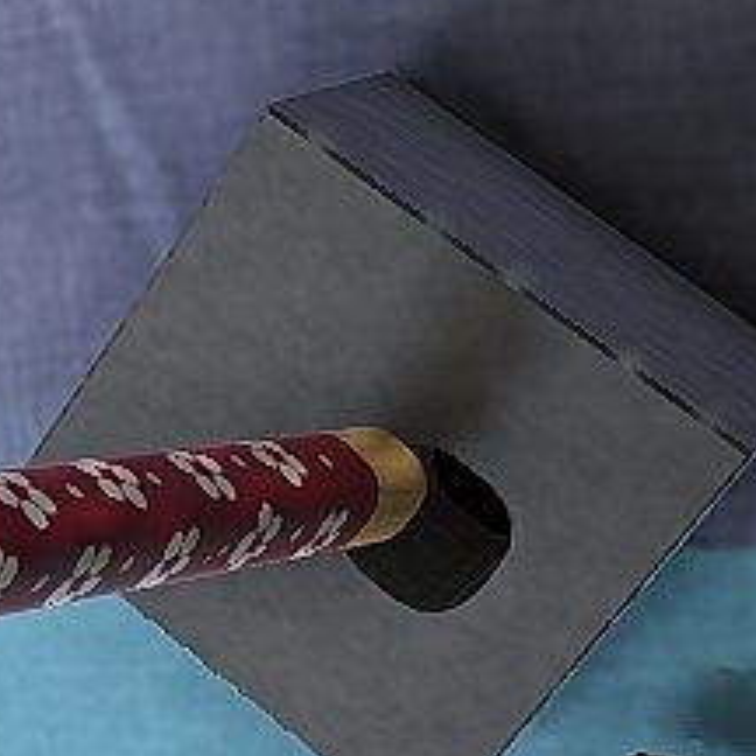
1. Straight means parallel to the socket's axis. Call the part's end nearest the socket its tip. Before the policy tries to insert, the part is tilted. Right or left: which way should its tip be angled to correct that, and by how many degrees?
Left, 8.3 degrees

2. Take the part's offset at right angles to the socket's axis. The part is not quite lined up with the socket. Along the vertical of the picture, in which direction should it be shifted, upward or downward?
Downward

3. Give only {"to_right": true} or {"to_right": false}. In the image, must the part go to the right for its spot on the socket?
{"to_right": true}

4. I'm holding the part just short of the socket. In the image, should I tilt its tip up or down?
Up

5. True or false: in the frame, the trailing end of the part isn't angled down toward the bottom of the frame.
True
